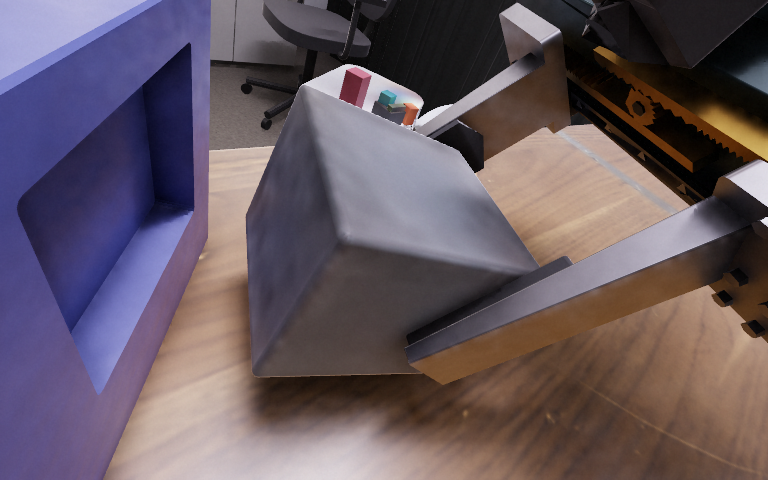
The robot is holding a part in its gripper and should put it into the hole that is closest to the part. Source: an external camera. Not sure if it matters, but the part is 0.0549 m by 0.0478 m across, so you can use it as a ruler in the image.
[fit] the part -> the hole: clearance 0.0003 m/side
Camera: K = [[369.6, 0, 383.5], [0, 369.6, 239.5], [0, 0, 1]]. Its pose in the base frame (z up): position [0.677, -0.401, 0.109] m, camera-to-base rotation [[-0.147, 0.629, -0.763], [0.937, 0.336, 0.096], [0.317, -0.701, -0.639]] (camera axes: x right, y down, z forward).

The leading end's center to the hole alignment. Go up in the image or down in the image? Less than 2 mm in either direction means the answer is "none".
Down
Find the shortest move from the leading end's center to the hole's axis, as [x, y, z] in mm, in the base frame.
[7.6, 1.6, 3.5]
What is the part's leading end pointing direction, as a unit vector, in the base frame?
[0.42, -0.88, 0.21]
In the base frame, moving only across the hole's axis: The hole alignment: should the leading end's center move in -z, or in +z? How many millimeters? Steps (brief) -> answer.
Move down in the image ≈ 2.7 mm, along [0.67, 0.14, -0.73]
Move away from the camera ≈ -8.0 mm, along [-0.72, -0.15, -0.68]
z: 2.7 × -0.73 + -8.0 × -0.68 = 3.5 mm
Answer: 3.5 mm +z
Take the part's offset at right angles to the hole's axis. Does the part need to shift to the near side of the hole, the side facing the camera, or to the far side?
near
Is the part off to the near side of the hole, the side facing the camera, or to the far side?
far
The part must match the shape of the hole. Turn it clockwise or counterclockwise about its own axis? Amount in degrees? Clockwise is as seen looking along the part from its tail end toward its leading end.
2° counterclockwise
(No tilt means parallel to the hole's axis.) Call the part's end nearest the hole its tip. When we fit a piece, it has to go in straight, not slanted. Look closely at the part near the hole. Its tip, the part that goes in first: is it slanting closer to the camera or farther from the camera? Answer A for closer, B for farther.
A
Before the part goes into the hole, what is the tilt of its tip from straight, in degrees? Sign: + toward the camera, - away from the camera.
+18°
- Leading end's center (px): [276, 222]
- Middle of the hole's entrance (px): [147, 208]
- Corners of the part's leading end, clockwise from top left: [300, 80], [343, 236], [249, 379], [244, 215]
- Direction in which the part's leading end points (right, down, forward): [-0.82, -0.18, -0.54]
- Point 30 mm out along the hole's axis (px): [298, 238]
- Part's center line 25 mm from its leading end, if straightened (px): [376, 243]
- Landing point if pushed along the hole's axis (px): [163, 198]
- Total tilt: 18°
